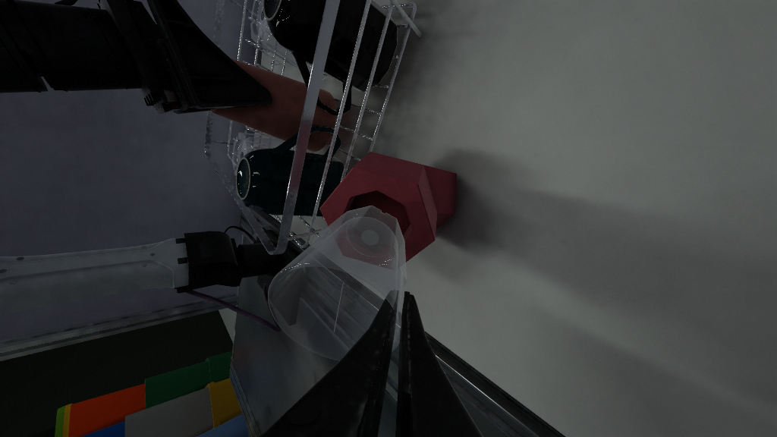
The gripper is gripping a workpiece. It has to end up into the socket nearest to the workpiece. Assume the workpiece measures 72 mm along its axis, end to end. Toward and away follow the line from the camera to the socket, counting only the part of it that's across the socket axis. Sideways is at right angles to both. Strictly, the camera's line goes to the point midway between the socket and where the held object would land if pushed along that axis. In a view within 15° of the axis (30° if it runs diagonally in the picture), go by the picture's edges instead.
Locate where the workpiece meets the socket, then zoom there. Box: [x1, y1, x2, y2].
[290, 140, 480, 330]
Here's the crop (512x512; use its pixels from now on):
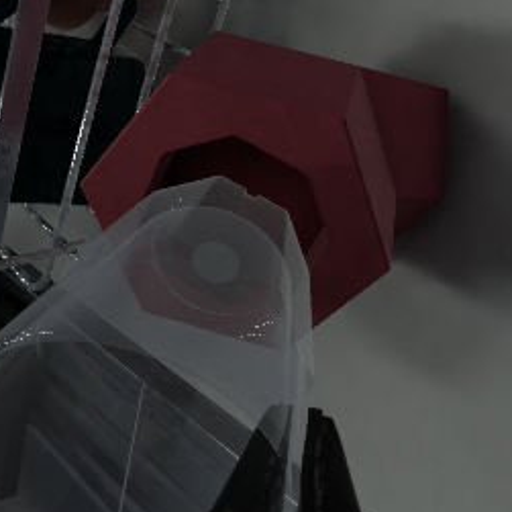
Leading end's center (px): (218, 256)
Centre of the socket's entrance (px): (231, 227)
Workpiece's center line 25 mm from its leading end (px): (192, 315)
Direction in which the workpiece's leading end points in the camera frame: [0.18, -0.47, 0.86]
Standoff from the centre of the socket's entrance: 15.0 mm
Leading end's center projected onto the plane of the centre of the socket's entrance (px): (232, 228)
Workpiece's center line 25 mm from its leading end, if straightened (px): (189, 315)
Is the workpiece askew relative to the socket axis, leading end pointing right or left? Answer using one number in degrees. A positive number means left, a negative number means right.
1
